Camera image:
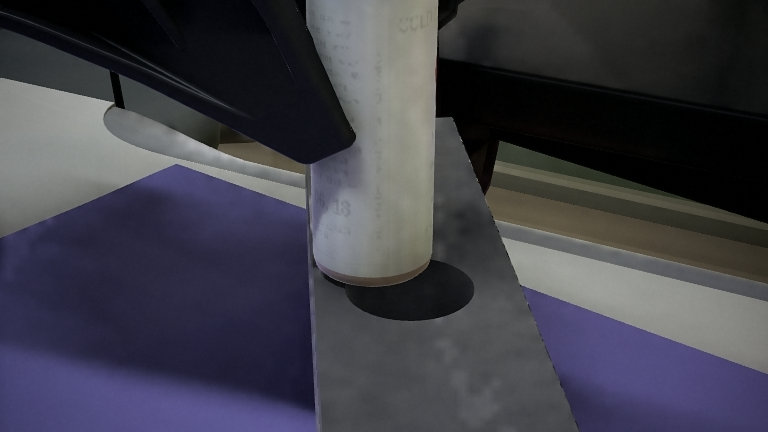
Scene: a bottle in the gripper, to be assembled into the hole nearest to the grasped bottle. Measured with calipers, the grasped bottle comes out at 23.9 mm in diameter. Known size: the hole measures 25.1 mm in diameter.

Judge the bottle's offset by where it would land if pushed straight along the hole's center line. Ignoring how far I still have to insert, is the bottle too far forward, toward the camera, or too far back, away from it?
It's too far back.
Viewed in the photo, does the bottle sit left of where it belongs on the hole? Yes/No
Yes
